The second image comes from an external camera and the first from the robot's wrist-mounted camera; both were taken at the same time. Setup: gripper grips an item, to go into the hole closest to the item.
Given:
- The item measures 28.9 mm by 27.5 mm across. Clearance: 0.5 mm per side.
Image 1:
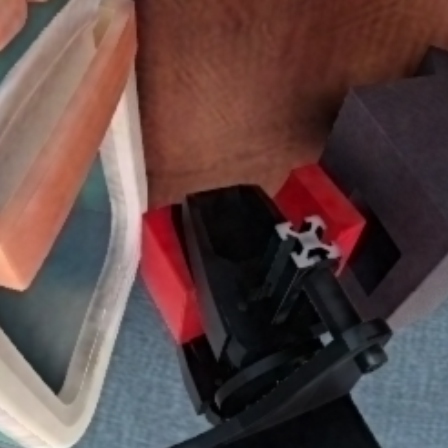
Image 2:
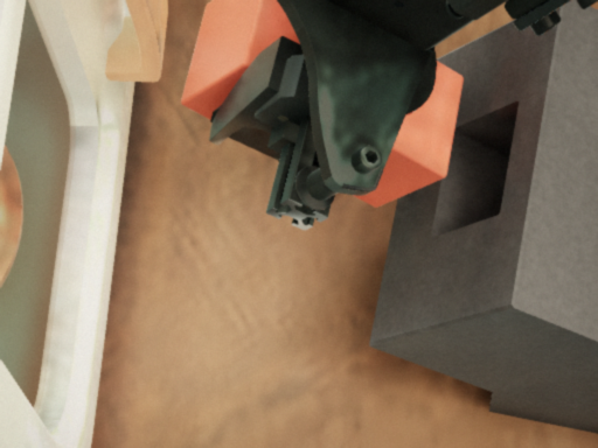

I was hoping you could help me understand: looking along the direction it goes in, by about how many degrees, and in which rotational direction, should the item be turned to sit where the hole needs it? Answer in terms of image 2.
6° clockwise
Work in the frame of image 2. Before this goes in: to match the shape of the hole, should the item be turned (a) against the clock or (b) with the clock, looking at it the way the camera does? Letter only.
b
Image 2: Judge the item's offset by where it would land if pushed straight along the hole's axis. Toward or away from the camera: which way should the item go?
Toward the camera
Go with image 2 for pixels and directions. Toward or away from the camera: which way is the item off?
Away from the camera
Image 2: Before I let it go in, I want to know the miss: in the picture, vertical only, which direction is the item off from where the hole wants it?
Up
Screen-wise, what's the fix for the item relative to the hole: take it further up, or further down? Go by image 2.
Take it further down on the screen.
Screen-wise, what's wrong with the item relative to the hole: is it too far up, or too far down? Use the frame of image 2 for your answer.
It's too far up on the screen.
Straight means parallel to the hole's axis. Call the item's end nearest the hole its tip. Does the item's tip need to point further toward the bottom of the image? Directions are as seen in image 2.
No
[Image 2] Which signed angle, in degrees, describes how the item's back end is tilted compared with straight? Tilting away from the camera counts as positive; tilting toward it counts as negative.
-2°
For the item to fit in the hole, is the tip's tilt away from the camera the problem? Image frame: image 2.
Yes
